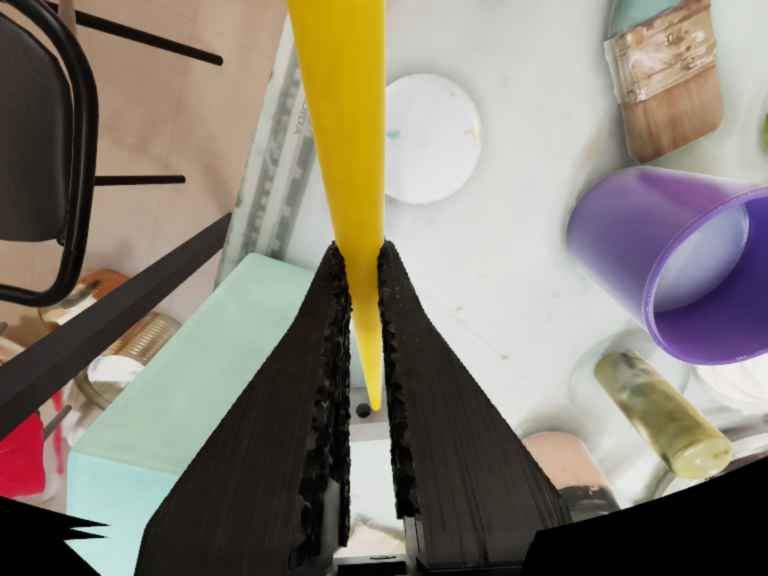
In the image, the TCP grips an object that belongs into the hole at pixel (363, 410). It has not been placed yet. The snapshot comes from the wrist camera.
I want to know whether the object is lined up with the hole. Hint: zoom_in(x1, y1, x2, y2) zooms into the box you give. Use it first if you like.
zoom_in(330, 350, 430, 450)
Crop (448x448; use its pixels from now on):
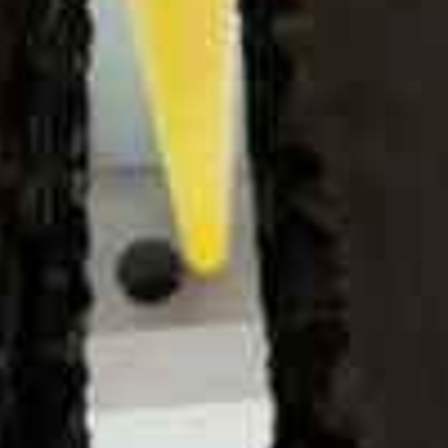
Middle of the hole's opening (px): x=149, y=271
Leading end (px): x=206, y=248
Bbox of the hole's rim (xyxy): [116, 238, 183, 304]
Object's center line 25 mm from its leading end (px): x=202, y=199
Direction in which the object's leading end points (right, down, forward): [0.01, 0.52, 0.85]
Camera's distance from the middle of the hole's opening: 25.7 cm
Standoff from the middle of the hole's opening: 1.4 mm
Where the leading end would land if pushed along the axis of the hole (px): x=206, y=252
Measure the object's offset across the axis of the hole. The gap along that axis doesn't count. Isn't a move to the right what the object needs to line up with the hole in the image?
No
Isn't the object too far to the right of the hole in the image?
Yes
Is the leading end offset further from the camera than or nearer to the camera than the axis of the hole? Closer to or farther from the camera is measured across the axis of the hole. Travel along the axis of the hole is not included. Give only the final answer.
Further
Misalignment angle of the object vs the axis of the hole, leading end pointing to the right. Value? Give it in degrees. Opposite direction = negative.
0.8
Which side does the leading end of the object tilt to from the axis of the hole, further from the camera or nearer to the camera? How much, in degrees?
Further, 6.3°
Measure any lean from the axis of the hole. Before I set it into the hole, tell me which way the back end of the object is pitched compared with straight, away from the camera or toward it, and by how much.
Toward the camera by 6.3°
